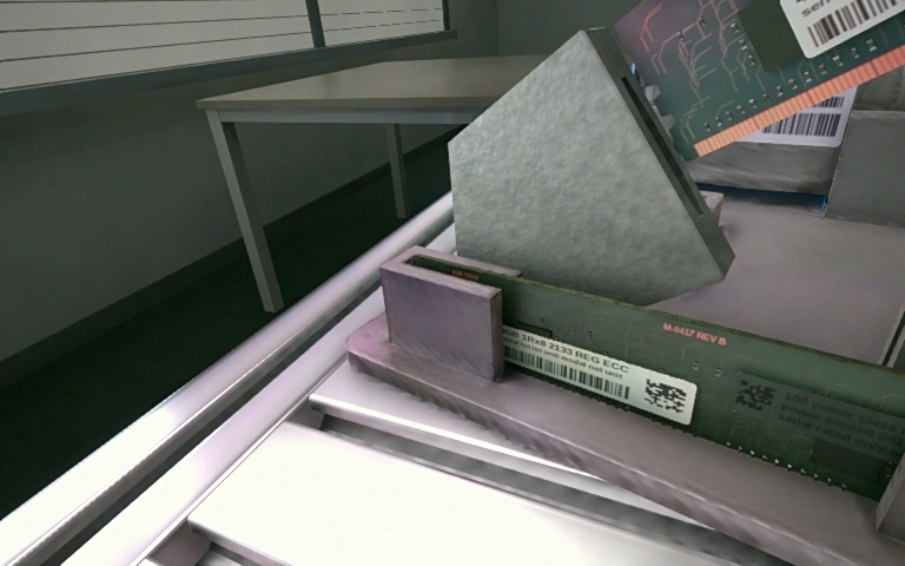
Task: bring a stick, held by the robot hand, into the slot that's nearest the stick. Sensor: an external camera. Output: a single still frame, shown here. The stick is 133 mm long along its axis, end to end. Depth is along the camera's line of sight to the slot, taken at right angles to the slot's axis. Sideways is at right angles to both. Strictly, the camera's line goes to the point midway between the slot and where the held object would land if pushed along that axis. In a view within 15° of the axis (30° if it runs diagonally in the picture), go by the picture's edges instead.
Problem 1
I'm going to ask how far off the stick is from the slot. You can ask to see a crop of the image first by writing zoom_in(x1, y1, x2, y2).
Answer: zoom_in(490, 0, 850, 360)
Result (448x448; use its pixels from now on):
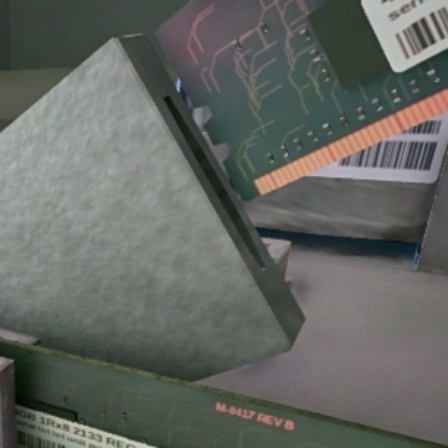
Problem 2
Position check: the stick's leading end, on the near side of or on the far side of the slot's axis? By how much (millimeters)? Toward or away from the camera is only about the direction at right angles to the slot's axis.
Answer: 0 mm
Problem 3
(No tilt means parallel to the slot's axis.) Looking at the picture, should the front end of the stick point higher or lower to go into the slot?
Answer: lower
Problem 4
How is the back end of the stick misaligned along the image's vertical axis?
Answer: Tilted down
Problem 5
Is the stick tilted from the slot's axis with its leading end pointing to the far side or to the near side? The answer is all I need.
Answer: Far side
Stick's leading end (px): (200, 117)
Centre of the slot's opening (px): (216, 183)
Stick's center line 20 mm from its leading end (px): (332, 37)
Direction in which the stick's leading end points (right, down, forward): [-0.55, 0.23, 0.81]
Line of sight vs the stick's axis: 64 degrees
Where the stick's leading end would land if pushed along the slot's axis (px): (184, 128)
